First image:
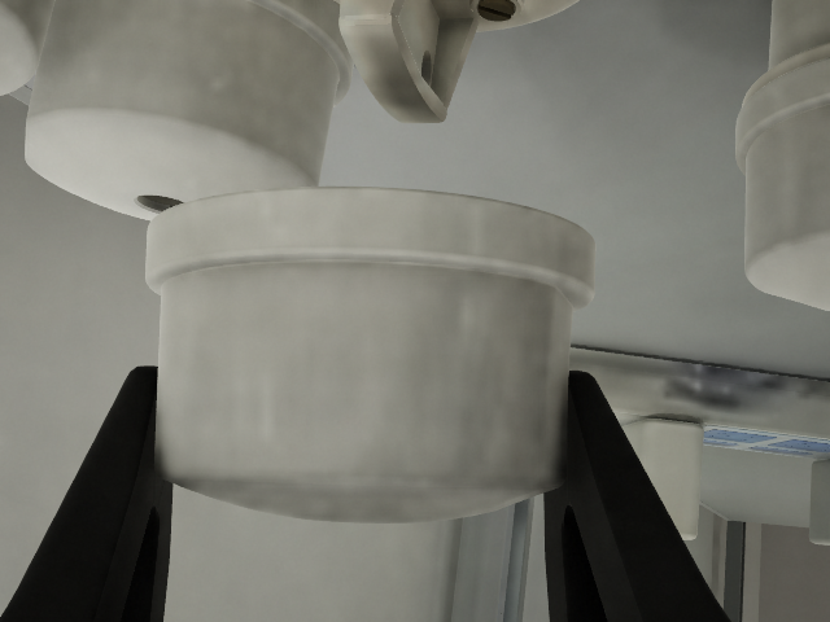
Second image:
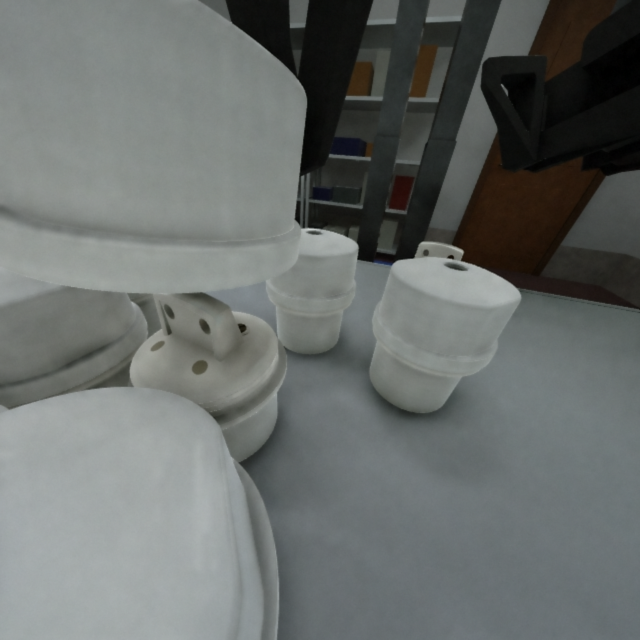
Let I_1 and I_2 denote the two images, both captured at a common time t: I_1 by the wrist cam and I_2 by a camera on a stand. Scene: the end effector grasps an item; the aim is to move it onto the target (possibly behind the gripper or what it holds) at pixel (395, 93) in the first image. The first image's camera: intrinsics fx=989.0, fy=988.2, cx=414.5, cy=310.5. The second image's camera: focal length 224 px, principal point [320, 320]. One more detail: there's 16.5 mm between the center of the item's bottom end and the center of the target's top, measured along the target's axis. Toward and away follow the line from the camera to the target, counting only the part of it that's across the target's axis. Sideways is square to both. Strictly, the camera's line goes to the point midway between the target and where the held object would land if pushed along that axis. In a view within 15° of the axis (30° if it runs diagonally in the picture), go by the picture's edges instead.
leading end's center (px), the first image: [373, 245]
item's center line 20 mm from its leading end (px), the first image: [367, 418]
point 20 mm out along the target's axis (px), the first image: [372, 260]
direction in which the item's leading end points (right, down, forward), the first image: [0.03, -0.99, 0.15]
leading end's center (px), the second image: [179, 236]
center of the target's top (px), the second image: [189, 294]
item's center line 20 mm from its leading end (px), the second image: [162, 111]
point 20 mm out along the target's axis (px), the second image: [166, 212]
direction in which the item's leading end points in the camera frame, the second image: [-0.20, 0.82, 0.54]
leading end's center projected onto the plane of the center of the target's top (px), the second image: [197, 303]
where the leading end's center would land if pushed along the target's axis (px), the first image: [391, 114]
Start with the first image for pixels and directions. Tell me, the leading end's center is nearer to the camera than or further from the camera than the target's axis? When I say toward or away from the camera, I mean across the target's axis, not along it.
further
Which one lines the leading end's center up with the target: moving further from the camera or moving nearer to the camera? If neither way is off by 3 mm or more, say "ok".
nearer
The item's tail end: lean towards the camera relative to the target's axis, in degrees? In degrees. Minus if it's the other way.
-5
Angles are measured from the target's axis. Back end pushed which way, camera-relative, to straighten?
Toward the camera.
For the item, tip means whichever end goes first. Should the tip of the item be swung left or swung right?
It should be swung right.
